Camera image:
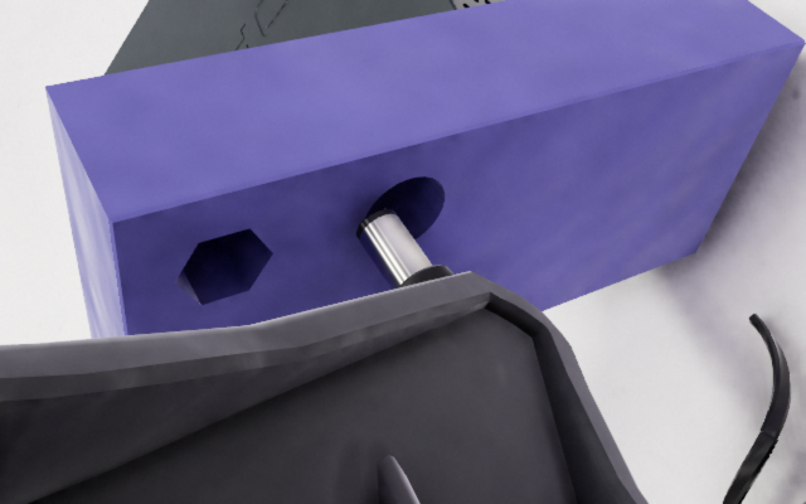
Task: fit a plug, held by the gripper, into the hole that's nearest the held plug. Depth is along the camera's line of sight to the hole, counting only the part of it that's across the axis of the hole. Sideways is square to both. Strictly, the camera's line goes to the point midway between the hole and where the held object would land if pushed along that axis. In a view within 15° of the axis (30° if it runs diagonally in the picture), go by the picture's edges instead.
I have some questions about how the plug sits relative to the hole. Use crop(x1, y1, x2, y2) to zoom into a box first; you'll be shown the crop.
crop(210, 100, 500, 390)
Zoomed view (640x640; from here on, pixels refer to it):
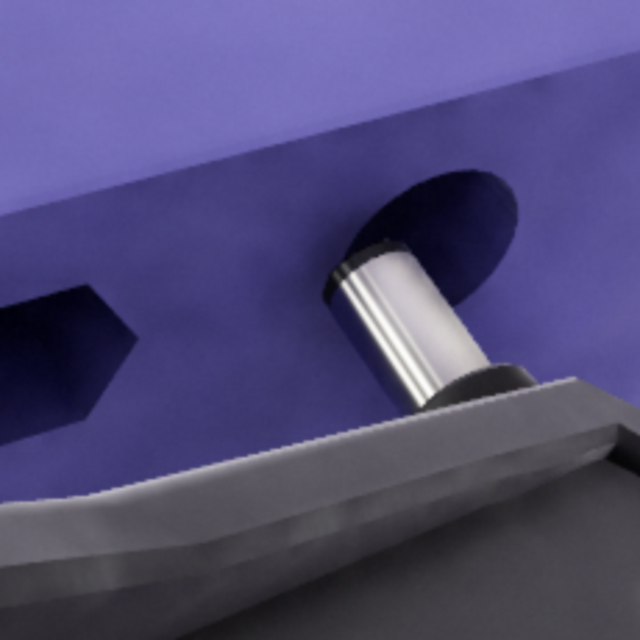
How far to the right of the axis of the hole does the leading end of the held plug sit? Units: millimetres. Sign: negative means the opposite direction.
-3.5
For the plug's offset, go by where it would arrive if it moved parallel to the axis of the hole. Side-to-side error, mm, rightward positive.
-3.5 mm
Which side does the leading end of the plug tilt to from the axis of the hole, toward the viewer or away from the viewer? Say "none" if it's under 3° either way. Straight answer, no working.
Toward
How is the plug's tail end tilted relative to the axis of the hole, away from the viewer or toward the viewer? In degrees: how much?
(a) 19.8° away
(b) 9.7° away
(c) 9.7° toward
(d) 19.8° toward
b
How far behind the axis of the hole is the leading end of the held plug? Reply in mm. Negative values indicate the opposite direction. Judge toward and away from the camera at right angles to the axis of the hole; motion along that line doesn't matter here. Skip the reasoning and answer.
-4.5
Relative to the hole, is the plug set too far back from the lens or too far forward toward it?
Too far forward toward the lens, 4.5 mm.
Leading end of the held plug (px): x=362, y=270
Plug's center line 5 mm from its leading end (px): x=409, y=338
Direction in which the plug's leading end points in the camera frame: [-0.52, -0.75, 0.42]
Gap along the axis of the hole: 1.6 mm
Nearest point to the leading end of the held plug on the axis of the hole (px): x=442, y=270
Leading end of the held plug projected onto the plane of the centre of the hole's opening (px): x=348, y=252
